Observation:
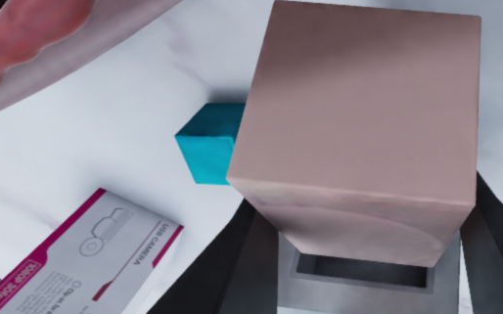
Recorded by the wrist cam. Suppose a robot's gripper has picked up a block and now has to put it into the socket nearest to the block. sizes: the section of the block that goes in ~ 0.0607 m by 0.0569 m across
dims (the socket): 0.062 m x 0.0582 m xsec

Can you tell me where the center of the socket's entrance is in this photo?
(369, 222)

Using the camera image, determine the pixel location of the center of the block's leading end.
(374, 201)

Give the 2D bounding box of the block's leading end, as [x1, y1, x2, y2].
[301, 141, 440, 268]

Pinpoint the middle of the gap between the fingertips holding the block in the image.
(367, 170)

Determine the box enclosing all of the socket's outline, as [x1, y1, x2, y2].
[295, 167, 435, 288]

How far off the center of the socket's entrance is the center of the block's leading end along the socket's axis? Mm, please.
12.7 mm

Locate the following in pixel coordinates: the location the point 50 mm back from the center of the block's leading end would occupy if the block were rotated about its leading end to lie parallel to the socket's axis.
(366, 142)

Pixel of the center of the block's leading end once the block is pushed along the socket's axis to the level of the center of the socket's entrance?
(375, 212)

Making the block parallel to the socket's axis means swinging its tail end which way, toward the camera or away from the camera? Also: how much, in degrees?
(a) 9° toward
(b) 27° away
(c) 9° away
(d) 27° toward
c

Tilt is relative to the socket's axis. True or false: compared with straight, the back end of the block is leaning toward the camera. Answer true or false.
true

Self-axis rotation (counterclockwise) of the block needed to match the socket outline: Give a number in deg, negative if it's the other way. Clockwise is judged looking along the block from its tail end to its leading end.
-1

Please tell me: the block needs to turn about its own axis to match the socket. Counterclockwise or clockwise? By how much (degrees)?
clockwise, 1°

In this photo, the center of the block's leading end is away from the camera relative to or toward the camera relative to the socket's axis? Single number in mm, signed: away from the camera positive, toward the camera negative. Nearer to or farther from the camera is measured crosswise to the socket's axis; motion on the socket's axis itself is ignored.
+5.0

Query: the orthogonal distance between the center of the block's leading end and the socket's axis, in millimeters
6.3 mm
